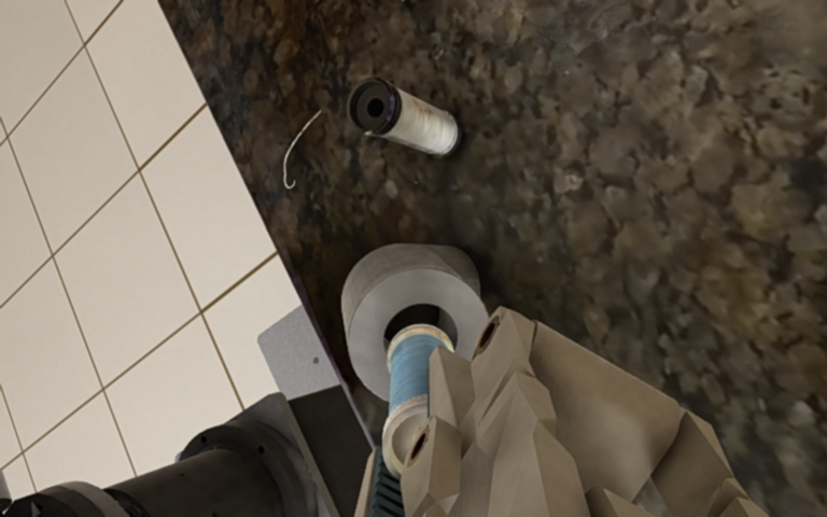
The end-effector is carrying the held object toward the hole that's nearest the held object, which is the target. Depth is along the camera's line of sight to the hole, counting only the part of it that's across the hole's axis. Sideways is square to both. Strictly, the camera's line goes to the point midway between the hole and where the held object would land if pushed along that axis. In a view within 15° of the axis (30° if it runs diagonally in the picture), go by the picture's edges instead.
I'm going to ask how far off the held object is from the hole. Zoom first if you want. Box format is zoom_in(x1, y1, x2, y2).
zoom_in(300, 240, 480, 420)
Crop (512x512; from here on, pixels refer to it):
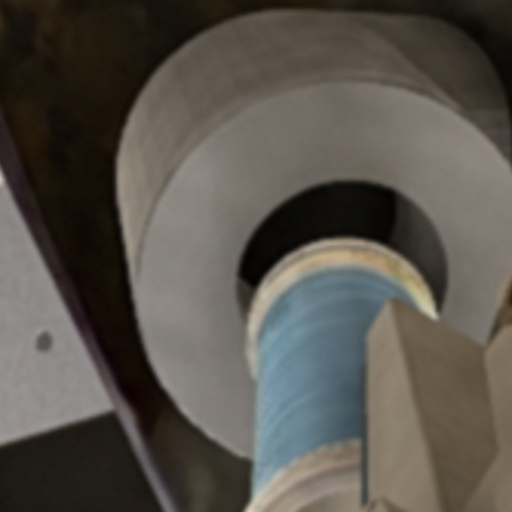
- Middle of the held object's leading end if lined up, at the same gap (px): (345, 285)
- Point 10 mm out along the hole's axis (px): (358, 310)
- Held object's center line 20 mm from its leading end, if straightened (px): (375, 391)
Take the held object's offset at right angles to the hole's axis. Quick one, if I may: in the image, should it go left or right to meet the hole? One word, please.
right
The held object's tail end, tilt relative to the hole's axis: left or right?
Left
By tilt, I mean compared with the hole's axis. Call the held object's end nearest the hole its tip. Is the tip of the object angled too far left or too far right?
Too far right
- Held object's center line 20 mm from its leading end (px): (347, 393)
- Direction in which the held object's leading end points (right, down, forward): [-0.02, -0.18, 0.98]
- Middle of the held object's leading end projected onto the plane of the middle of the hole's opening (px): (339, 321)
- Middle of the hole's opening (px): (343, 281)
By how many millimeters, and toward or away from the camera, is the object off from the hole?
3.9 mm away from the camera.
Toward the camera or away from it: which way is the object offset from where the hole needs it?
Away
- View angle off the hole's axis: 20°
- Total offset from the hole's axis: 4.5 mm
